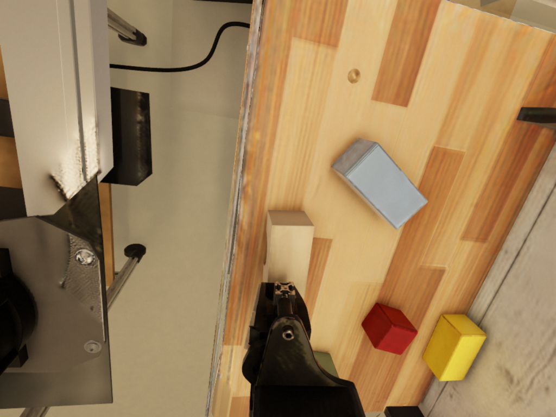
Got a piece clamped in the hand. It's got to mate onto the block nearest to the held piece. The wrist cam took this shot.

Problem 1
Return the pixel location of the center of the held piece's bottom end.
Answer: (274, 304)

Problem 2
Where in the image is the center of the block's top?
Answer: (289, 265)

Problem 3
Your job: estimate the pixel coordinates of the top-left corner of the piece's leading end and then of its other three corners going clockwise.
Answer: (258, 282), (298, 291), (288, 325), (250, 317)

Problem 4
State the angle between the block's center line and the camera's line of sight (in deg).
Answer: 35

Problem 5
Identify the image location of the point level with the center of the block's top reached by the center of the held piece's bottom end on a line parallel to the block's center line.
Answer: (272, 299)

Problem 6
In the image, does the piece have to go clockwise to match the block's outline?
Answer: No.

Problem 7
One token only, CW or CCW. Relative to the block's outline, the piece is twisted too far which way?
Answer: CW

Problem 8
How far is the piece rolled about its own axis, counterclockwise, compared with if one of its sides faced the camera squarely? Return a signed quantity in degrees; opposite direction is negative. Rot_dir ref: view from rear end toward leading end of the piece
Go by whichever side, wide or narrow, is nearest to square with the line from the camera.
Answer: -9

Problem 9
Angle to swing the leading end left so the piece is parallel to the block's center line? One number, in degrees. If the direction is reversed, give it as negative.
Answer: 10

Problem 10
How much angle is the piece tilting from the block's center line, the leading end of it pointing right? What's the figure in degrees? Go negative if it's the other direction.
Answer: 10

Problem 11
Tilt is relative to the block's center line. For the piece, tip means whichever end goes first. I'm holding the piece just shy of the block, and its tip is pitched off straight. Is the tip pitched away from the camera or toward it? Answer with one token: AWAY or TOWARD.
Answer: AWAY

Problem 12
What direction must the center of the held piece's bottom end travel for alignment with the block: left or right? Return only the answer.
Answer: right

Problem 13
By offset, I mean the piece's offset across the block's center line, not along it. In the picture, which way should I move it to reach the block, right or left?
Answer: right

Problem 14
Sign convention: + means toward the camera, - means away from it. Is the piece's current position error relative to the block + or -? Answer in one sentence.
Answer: The error is -.

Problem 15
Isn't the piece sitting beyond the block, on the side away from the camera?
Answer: Yes

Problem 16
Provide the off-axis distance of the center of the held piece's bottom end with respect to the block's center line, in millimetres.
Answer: 30.8

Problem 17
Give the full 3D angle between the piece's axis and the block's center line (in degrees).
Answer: 11
